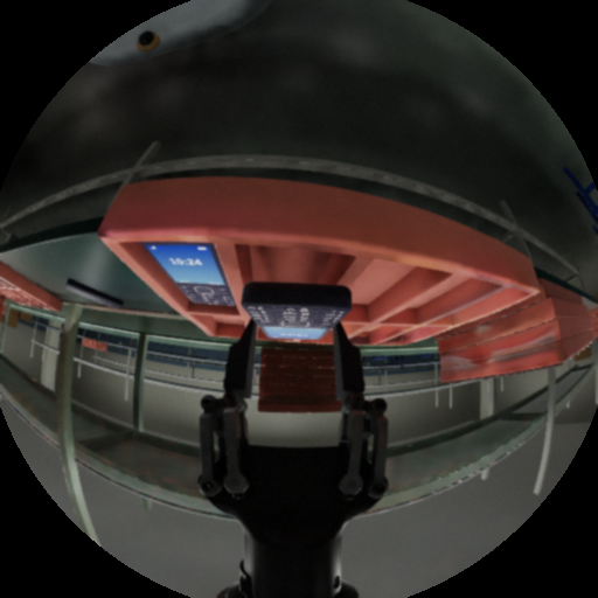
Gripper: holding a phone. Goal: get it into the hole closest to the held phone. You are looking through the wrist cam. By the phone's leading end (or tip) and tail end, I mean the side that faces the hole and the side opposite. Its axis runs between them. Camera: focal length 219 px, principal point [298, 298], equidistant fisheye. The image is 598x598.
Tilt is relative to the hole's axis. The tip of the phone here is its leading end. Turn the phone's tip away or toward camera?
away

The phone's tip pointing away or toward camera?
toward

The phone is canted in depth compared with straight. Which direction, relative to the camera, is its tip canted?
Toward the camera

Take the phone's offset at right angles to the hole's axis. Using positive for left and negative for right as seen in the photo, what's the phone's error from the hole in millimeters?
-8 mm

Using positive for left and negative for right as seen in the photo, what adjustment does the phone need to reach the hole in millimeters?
+8 mm

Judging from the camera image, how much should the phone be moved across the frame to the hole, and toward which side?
8 mm toward the left
